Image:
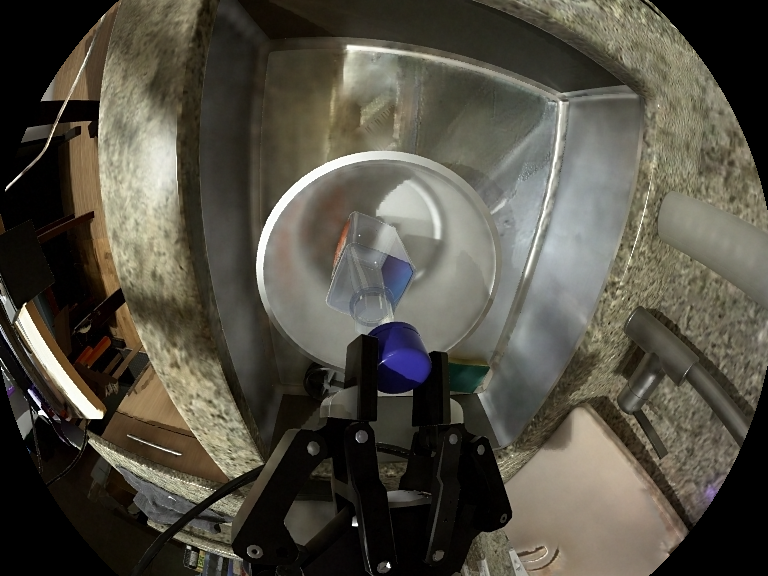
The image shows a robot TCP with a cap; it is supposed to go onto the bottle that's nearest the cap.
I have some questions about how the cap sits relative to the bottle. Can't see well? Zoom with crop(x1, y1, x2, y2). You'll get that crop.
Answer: crop(300, 250, 460, 410)
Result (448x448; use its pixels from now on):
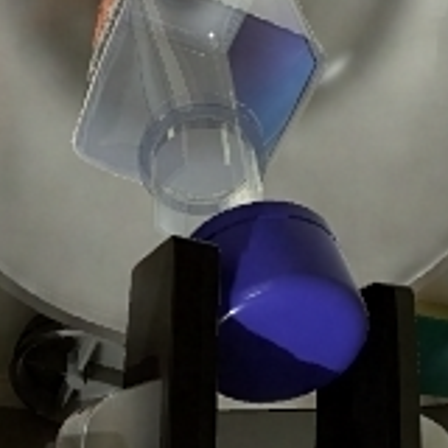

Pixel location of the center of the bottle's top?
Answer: [207, 209]

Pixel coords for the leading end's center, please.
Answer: [256, 267]

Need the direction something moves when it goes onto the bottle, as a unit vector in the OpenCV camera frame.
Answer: [-0.09, -0.47, 0.88]

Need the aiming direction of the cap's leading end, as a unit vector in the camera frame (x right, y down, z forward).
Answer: [-0.20, -0.49, 0.85]

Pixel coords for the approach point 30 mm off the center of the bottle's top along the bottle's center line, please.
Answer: [216, 299]

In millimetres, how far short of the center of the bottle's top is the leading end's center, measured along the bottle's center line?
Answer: 29.8 mm

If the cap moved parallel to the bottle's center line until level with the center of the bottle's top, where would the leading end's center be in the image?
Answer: [241, 180]

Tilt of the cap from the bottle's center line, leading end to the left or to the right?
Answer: left

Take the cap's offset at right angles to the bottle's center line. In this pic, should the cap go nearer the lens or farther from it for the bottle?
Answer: Farther

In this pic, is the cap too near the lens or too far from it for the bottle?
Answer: Too near

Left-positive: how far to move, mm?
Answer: 8.3 mm

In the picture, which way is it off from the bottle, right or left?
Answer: right

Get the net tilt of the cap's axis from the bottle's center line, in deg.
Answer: 7°
